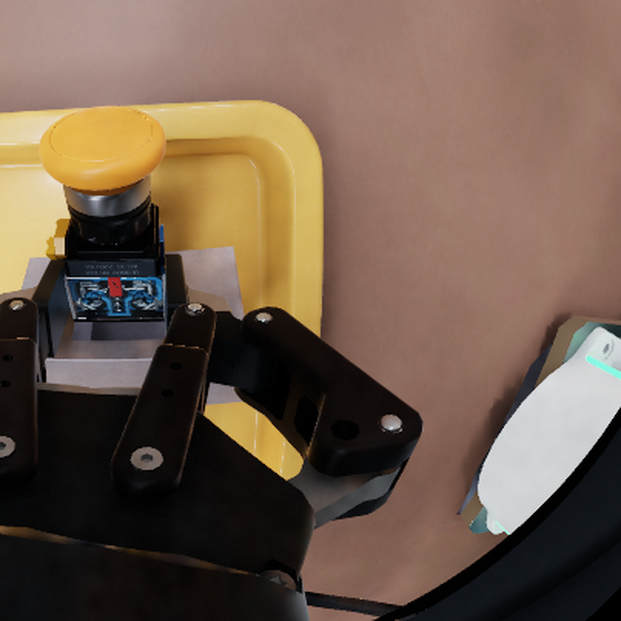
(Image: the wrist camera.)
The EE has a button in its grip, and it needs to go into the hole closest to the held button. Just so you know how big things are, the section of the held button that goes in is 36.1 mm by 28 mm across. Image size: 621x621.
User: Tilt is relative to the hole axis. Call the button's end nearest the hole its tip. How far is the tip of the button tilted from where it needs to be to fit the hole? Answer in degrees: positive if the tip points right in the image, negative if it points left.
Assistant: -4°
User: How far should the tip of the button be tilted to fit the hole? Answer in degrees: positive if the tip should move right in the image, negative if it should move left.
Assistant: +4°
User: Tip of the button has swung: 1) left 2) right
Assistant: 1
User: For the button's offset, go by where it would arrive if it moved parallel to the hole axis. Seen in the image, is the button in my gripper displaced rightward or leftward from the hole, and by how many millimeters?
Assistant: Rightward, 1.0 mm
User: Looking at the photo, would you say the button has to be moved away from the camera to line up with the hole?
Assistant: No
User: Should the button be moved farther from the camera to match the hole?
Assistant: No
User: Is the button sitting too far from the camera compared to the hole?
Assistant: Yes
